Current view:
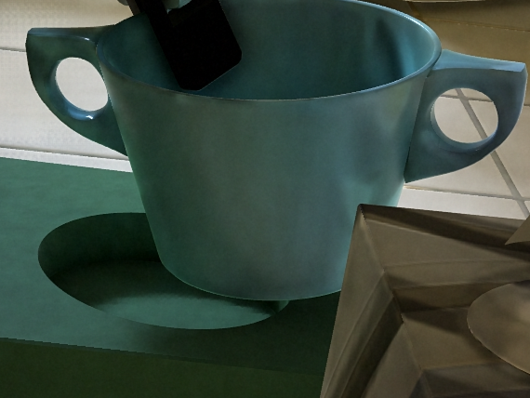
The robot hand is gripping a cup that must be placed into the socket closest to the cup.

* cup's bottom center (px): x=270, y=254
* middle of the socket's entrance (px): x=166, y=267
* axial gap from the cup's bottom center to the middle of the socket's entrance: 10.5 mm
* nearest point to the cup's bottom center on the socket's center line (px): x=171, y=236
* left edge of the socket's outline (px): x=38, y=246

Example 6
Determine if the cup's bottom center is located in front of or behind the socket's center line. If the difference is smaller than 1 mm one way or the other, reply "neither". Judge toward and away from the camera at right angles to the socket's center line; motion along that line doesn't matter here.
in front

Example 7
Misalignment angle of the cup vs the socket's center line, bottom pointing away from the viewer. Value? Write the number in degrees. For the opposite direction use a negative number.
0
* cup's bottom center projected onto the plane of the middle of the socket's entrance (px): x=264, y=286
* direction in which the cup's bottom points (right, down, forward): [0.02, 0.91, 0.41]

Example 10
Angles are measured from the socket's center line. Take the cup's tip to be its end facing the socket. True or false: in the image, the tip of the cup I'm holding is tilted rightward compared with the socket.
True
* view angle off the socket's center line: 65 degrees
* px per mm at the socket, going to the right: 3.3

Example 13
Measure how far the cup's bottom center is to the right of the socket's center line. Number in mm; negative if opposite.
30.0

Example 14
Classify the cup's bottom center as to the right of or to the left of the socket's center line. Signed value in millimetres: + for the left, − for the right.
-30.0
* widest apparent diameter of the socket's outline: 258 px
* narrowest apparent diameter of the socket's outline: 110 px
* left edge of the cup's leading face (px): x=159, y=253
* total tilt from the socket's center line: 9 degrees
